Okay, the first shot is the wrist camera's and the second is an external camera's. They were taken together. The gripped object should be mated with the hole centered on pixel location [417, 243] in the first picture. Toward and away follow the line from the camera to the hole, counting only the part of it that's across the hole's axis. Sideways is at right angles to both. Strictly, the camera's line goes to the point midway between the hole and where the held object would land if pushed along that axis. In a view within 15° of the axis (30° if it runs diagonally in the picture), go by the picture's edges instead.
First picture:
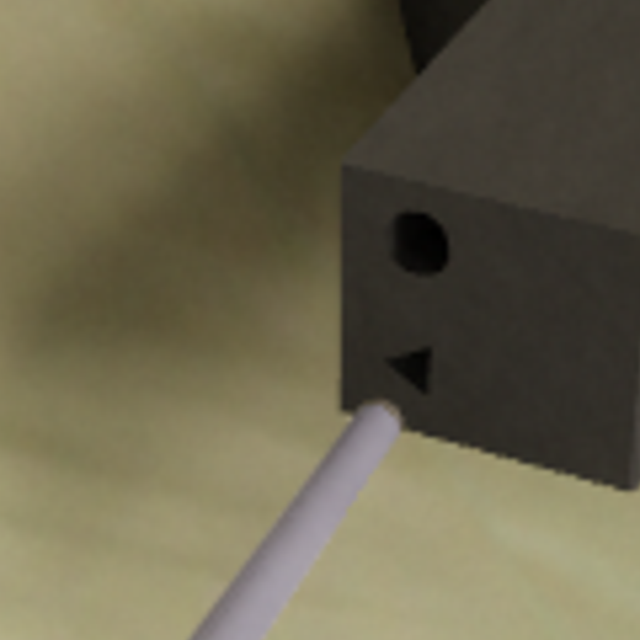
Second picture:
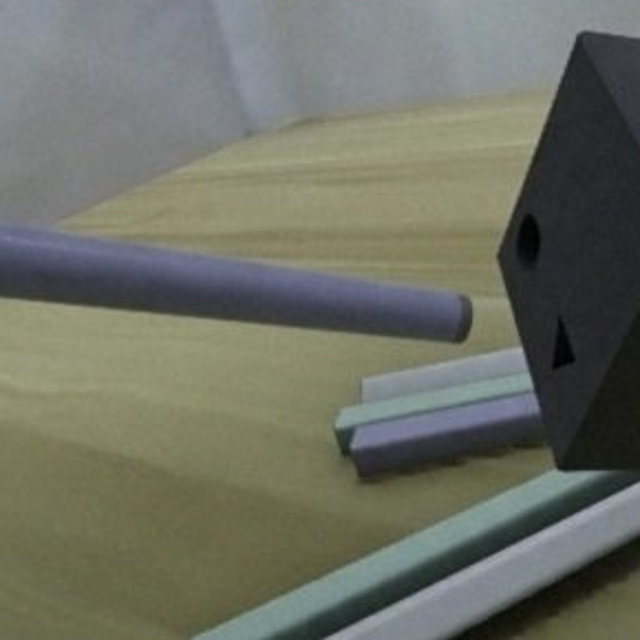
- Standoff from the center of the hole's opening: 0.88 cm
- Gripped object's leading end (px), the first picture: (381, 417)
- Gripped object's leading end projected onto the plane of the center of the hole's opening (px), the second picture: (563, 322)
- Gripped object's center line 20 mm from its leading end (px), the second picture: (215, 287)
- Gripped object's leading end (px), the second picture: (465, 319)
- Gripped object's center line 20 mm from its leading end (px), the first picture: (286, 553)

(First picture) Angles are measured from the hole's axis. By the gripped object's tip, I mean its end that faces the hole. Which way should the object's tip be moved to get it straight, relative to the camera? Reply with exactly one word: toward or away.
toward

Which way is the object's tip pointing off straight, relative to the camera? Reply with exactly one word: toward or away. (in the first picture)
away
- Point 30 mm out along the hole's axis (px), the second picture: (203, 227)

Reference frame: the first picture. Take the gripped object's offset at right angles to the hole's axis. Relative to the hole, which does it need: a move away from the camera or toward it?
toward

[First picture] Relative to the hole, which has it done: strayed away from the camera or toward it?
away
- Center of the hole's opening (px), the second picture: (528, 245)

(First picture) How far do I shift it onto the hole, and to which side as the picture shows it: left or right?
7.5 mm to the left

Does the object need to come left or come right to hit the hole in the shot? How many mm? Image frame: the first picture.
Left, 7.5 mm

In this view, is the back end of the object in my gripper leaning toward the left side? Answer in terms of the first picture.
No
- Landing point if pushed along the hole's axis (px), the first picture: (431, 359)
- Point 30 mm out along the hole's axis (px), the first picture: (235, 447)

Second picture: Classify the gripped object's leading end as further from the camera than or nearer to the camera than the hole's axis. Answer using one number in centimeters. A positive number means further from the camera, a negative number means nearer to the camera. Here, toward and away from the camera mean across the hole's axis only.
-0.88

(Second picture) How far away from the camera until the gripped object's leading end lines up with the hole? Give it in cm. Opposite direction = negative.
+0.88
